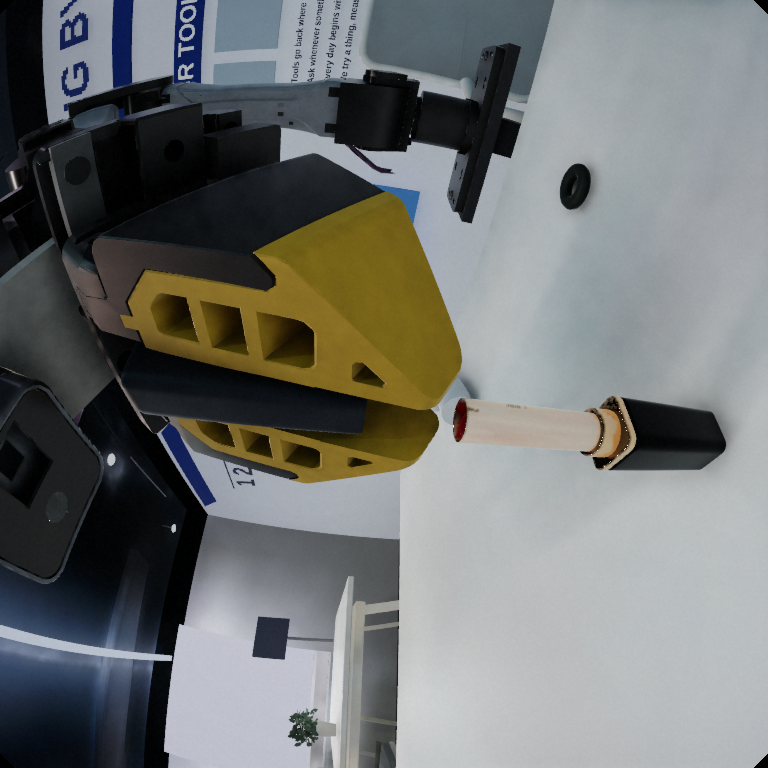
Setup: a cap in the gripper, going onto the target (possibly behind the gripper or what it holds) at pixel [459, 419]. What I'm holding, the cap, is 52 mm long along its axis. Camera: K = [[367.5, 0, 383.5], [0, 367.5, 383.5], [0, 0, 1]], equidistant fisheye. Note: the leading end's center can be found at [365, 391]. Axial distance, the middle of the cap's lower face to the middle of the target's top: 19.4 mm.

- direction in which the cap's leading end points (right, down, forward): [0.99, 0.08, 0.11]

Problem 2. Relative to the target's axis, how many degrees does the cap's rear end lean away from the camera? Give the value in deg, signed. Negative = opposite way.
-1
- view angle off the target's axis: 72°
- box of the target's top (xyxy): [452, 397, 466, 442]

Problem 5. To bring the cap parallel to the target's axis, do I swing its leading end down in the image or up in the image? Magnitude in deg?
3° down

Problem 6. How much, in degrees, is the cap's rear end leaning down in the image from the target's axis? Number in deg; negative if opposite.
+3
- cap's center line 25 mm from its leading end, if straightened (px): [249, 377]
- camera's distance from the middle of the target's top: 7.5 cm
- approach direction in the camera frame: [0.99, 0.12, 0.09]
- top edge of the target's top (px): [461, 397]

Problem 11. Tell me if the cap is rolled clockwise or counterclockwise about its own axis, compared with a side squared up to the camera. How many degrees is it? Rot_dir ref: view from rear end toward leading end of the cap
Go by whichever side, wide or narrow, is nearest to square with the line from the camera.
36° counterclockwise
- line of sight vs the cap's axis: 87°
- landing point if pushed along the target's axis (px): [454, 402]

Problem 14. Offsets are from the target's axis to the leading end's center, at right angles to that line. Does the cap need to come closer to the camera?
Yes.

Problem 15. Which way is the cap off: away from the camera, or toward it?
away
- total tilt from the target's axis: 3°
